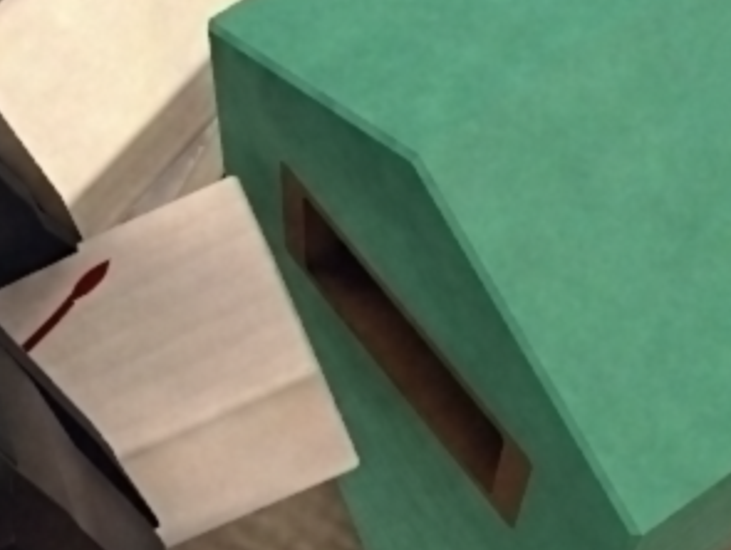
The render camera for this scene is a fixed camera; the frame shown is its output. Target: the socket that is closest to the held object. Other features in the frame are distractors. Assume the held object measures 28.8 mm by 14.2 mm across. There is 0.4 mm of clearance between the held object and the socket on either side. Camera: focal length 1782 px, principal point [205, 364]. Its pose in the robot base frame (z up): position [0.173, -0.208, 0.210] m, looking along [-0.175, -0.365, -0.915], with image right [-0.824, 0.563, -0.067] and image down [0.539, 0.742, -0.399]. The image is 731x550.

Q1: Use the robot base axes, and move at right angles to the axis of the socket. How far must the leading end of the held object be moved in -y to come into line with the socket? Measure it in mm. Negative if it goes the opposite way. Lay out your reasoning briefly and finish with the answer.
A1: Move down in the image ≈ 7.5 mm, along [0.00, 0.94, -0.34]
Move away from the camera ≈ -0.5 mm, along [0.00, -0.34, -0.94]
y: 7.5 × 0.94 + -0.5 × -0.34 = 7.2 mm
So: -7.2

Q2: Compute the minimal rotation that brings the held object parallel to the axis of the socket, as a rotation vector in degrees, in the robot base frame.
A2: [0, -9, 14]

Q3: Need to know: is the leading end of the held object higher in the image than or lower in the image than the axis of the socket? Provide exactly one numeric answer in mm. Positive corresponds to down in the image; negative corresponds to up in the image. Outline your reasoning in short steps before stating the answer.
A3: Leading end at [296, 314], socket at [397, 346]
Gap along the axis ≈ 6.2 mm
Pushed straight in, it lands at [351, 278]
Its miss has a component of 81.9 px up in the image
Scale that way ≈ 10.86 px/mm
Offset = 81.9 / 10.86 = 7.5 mm
So: -7.5

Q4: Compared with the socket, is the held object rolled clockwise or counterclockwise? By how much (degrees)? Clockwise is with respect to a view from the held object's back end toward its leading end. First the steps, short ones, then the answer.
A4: Across its leading end, its midline runs from [272, 261] to [318, 364]
Matched to the socket, that would run from [283, 286] to [308, 340]
So it's rolled about 24° counterclockwise
So: counterclockwise, 24 degrees

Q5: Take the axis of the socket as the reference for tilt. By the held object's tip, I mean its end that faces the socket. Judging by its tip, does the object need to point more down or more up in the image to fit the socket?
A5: up

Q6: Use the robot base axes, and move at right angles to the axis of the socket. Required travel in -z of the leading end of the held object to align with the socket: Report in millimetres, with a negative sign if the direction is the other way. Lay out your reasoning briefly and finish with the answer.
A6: Move down in the image ≈ 7.5 mm, along [0.00, 0.94, -0.34]
Move away from the camera ≈ -0.5 mm, along [0.00, -0.34, -0.94]
z: 7.5 × -0.34 + -0.5 × -0.94 = -2.1 mm
So: +2.1

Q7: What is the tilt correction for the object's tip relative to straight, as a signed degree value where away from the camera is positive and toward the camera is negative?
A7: +14°

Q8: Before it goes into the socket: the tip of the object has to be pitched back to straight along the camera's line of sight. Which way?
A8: Away from the lens

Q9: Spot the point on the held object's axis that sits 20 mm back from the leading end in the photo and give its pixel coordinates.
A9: [98, 401]

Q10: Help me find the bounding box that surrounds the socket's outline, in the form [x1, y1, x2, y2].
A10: [302, 193, 504, 496]

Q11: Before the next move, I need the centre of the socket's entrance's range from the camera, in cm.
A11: 16.5 cm

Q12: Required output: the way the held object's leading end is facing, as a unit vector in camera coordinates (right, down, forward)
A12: [0.91, -0.40, -0.07]

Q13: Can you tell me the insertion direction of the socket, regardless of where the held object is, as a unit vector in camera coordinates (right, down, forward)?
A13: [0.82, -0.54, 0.17]

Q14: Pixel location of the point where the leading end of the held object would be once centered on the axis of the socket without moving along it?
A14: [343, 382]
